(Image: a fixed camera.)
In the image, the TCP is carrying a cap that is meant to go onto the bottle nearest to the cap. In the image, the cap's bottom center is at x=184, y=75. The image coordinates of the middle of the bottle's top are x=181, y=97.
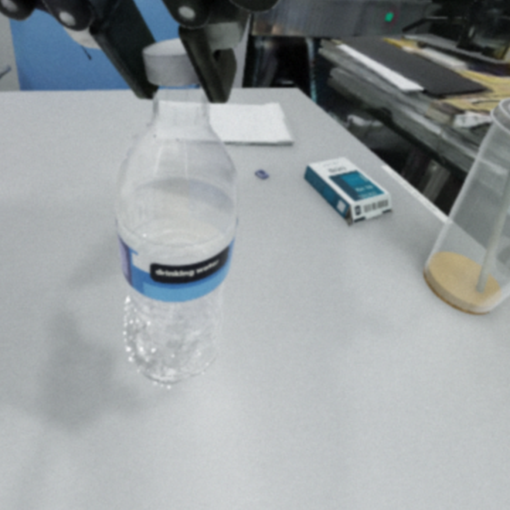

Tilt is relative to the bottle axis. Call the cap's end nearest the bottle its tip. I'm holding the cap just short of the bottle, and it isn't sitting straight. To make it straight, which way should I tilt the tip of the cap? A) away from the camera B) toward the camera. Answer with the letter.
A

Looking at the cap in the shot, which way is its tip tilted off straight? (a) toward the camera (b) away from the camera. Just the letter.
a

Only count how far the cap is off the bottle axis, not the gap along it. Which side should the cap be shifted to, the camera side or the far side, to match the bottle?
The camera side, 3 mm.

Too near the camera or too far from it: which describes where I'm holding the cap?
Too far from it.
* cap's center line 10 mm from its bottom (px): x=180, y=50
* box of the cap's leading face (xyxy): [148, 65, 219, 87]
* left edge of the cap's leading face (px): x=148, y=79
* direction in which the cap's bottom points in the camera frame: [0.08, 0.84, 0.53]
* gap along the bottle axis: 8 mm
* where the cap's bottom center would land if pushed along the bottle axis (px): x=183, y=94
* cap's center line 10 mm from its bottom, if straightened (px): x=184, y=50
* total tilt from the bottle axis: 11 degrees
